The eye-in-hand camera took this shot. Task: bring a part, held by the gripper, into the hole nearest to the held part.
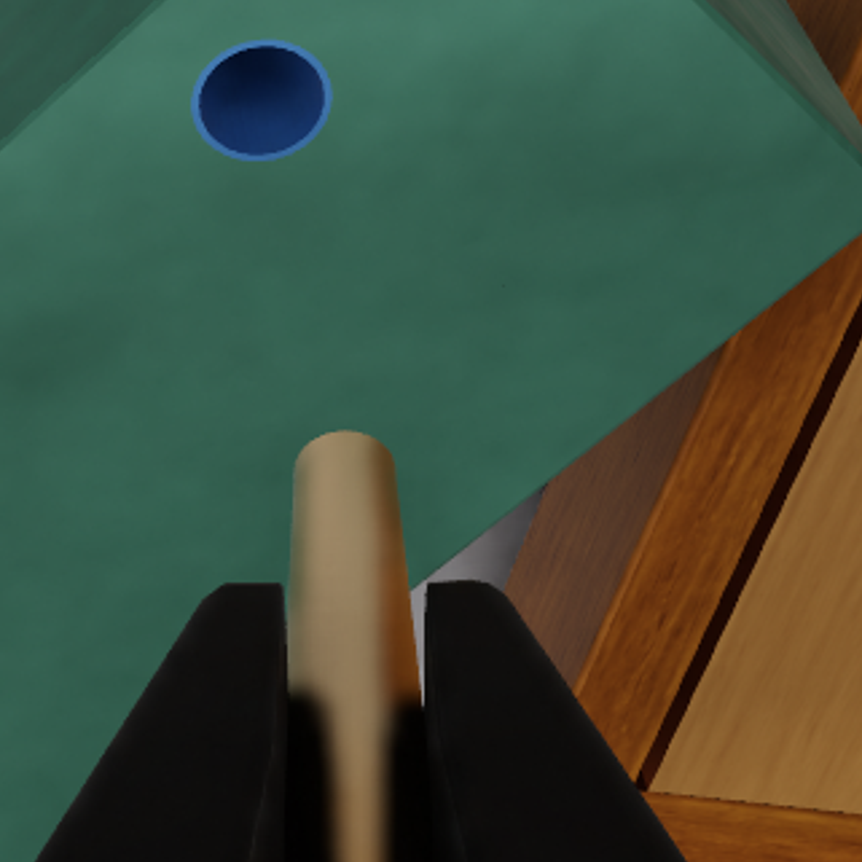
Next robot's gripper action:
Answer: Tilt the part's rear end 7° to the right and 4° away from the viewer, pivoting on its leading end. Move the part 2.2 mm toward the viewer. Then slide it straight in.
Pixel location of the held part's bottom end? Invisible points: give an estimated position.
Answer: [344, 472]
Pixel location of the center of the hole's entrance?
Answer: [261, 101]
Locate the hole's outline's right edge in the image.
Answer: [323, 86]
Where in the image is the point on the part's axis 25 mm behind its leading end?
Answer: [356, 835]
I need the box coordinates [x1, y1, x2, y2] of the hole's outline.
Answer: [198, 46, 324, 154]
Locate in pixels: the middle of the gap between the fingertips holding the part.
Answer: [356, 689]
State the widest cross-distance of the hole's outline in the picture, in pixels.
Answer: 126 px
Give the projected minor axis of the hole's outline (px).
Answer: 107 px
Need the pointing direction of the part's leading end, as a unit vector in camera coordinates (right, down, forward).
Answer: [-0.01, -0.51, 0.86]
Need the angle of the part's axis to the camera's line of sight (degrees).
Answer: 37°
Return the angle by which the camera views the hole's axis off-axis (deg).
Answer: 32°
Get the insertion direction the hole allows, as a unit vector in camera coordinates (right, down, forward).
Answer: [-0.14, -0.54, 0.83]
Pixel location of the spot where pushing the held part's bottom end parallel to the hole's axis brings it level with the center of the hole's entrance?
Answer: [263, 133]
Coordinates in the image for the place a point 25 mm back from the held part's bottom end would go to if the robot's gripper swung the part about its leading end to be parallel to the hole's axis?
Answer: [435, 848]
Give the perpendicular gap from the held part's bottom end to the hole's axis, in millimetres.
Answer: 2.3 mm
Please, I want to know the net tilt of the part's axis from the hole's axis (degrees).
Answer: 8°
